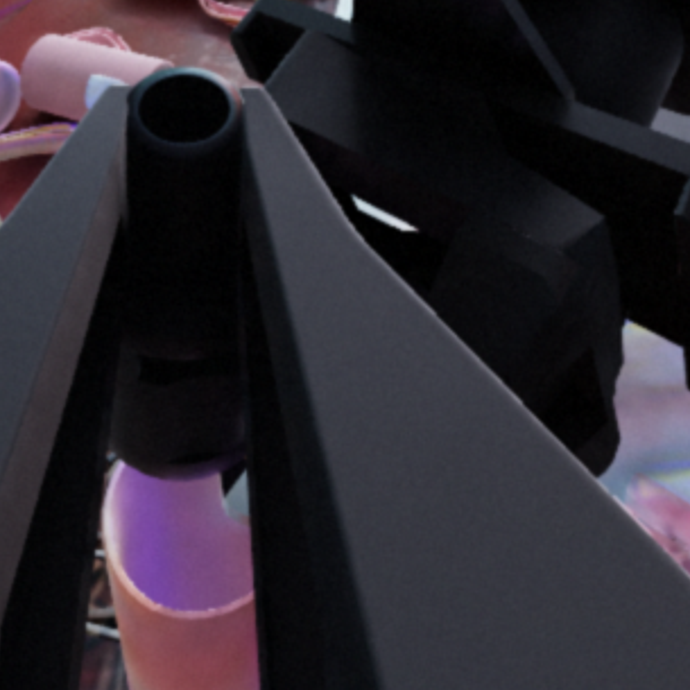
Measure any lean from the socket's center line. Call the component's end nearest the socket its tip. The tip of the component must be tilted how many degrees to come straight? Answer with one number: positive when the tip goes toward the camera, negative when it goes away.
+11°
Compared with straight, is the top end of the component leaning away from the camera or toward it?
Toward
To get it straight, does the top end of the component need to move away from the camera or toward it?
Away
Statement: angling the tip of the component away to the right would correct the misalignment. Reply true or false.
true
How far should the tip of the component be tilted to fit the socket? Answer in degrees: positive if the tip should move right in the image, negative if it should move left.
+4°
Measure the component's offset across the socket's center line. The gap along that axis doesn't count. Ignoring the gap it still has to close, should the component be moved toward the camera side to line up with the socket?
No
